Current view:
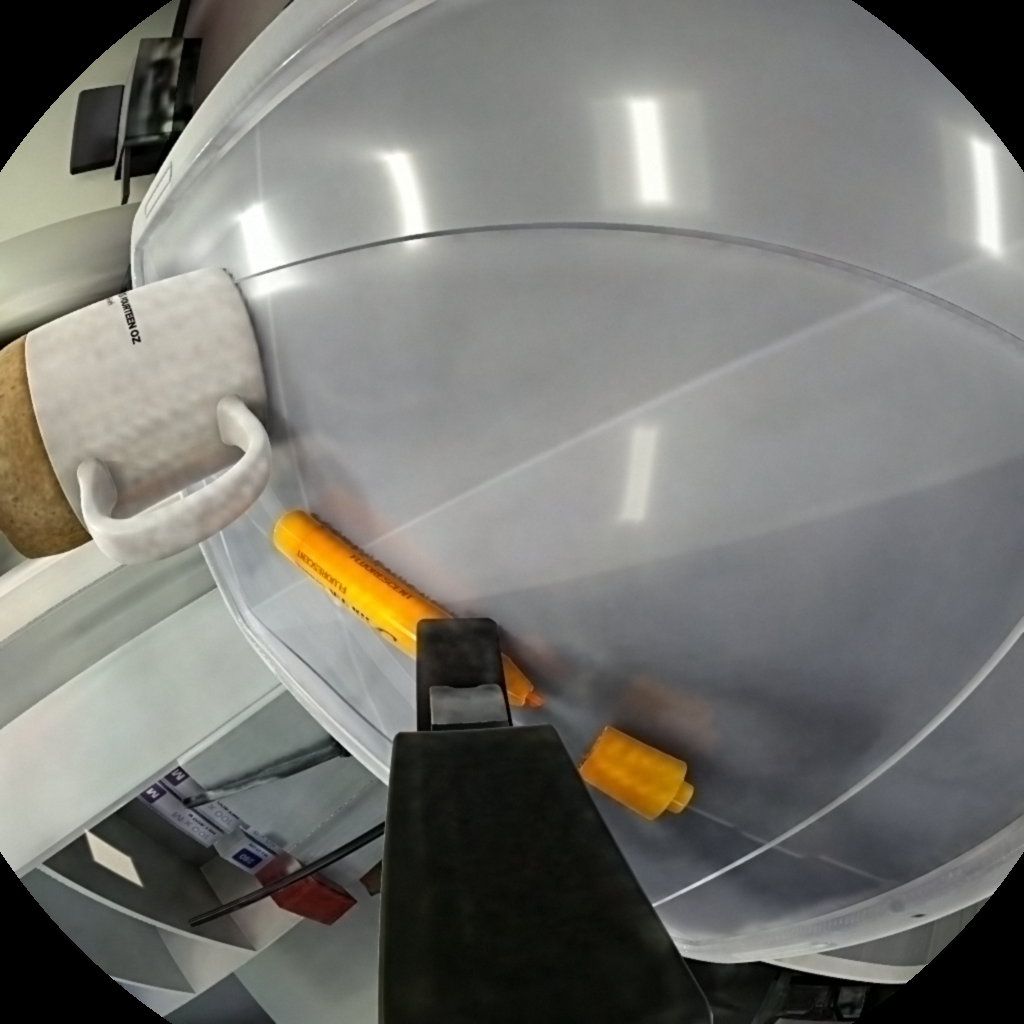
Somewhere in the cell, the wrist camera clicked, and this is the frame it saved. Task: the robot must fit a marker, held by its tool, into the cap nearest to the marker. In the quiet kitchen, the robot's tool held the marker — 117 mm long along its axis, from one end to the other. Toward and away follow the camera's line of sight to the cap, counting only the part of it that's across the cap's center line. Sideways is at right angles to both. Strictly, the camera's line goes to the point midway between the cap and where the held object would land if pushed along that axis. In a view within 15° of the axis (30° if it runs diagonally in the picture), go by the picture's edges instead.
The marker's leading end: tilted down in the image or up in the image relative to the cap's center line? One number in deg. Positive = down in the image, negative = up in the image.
-2
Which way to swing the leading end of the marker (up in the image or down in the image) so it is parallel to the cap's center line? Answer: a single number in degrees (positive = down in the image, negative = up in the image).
2
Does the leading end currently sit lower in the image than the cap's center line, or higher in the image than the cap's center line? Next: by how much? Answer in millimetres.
Higher, 4 mm
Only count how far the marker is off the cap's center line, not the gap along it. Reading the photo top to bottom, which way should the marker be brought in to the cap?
Toward the bottom
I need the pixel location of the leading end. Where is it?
[542, 704]
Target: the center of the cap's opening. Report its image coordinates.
[591, 749]
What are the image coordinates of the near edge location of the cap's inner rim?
[592, 750]
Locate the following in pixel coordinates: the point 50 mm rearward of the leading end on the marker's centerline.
[406, 617]
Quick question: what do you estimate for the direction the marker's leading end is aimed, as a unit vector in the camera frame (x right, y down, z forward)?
[0.83, 0.40, -0.39]
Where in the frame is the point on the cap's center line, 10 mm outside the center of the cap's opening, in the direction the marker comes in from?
[560, 731]
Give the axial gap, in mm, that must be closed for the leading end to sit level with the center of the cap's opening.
18 mm
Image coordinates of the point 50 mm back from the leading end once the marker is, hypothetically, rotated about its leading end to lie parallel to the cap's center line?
[409, 613]
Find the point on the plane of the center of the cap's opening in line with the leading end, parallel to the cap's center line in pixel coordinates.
[599, 738]
